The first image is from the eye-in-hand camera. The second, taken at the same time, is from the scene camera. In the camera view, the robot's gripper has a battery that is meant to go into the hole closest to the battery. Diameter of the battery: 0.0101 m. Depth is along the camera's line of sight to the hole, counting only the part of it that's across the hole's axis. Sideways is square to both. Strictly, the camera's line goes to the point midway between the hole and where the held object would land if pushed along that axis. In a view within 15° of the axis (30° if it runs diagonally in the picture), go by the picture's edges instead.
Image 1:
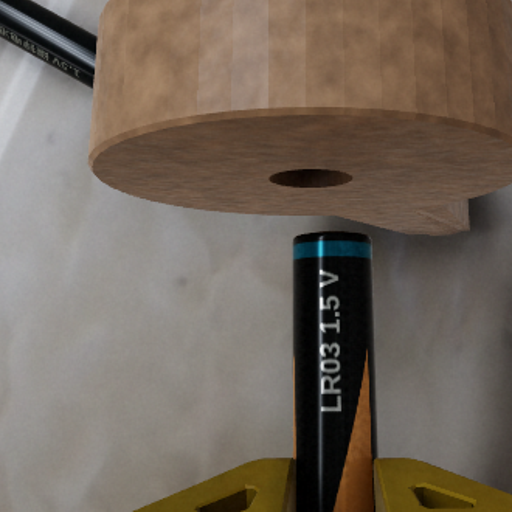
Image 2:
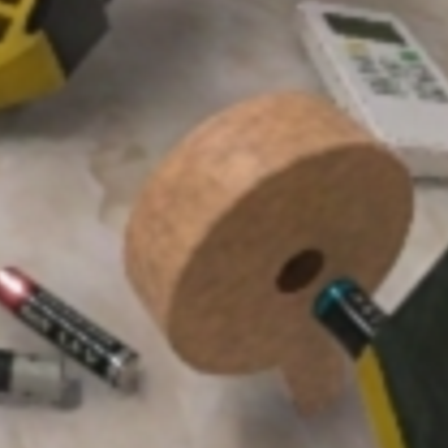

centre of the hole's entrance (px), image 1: (310, 178)
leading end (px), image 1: (331, 233)
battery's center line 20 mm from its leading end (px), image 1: (334, 398)
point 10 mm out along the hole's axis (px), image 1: (311, 256)
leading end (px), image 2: (332, 296)
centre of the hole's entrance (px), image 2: (300, 271)
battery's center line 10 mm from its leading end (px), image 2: (364, 332)
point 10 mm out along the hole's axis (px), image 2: (332, 306)
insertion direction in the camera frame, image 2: [-0.59, -0.59, 0.55]
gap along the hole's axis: 7.0 mm
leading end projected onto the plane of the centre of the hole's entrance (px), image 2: (310, 272)
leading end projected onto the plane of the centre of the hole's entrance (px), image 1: (331, 180)

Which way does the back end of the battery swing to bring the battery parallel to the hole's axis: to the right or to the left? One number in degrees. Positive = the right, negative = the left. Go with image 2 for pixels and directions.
0

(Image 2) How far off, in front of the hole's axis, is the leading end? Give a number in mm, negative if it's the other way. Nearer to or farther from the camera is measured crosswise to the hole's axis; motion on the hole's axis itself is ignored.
-2.5

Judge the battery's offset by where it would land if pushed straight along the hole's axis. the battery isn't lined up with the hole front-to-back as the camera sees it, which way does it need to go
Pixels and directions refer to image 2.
forward, toward the camera

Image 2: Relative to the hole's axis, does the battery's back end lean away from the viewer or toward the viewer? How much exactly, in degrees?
0 degrees
